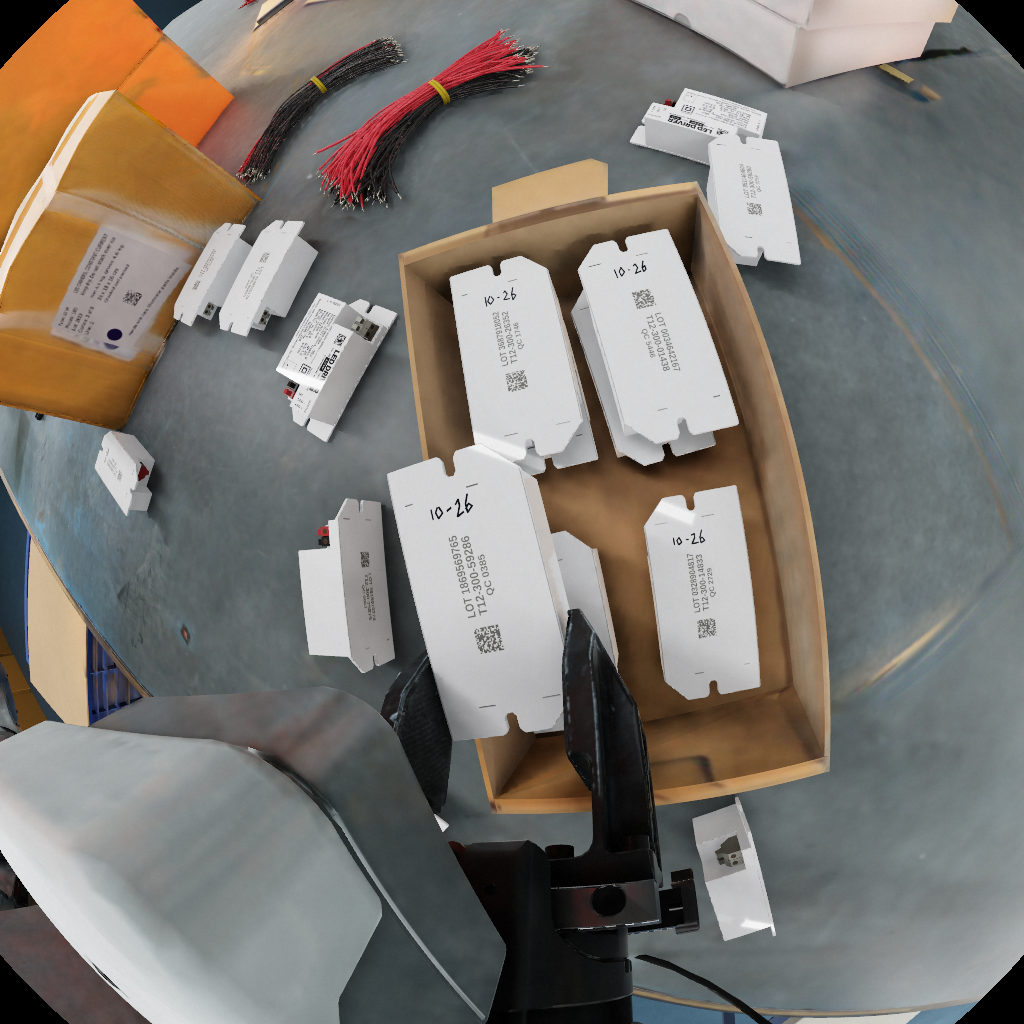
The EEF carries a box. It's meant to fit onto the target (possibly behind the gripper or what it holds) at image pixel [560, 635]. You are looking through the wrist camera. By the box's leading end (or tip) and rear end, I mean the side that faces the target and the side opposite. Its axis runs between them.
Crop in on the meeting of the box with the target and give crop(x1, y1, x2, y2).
crop(230, 330, 850, 950)
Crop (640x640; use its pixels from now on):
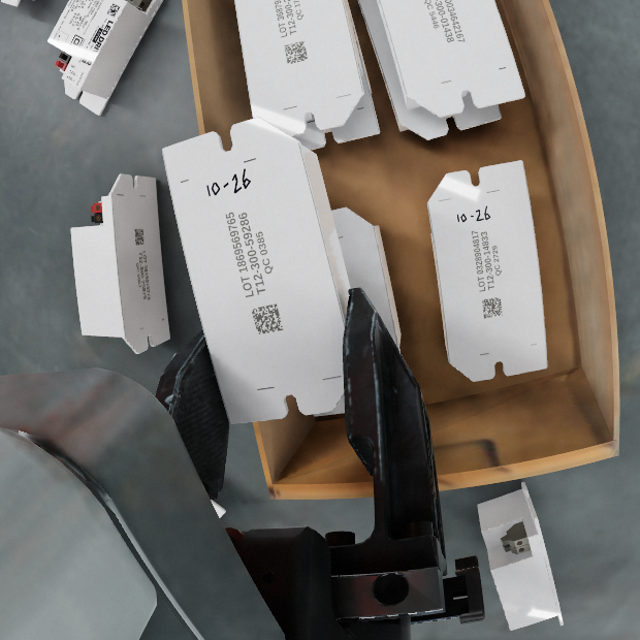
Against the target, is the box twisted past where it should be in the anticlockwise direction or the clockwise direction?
anticlockwise
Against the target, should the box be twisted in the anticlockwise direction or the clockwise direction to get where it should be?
clockwise
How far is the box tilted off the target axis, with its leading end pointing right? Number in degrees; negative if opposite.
-1
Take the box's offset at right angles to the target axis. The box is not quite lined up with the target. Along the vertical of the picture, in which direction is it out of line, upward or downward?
Upward
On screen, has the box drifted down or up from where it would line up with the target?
Up
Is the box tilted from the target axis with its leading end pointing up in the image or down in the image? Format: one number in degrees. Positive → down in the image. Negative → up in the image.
0
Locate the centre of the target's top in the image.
(341, 315)
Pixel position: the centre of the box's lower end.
(281, 265)
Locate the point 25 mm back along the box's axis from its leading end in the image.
(258, 274)
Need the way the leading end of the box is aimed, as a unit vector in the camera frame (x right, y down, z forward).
[0.24, 0.05, 0.97]
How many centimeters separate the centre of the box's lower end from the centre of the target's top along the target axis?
3.7 cm
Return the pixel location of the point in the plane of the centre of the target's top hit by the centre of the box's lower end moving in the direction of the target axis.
(307, 254)
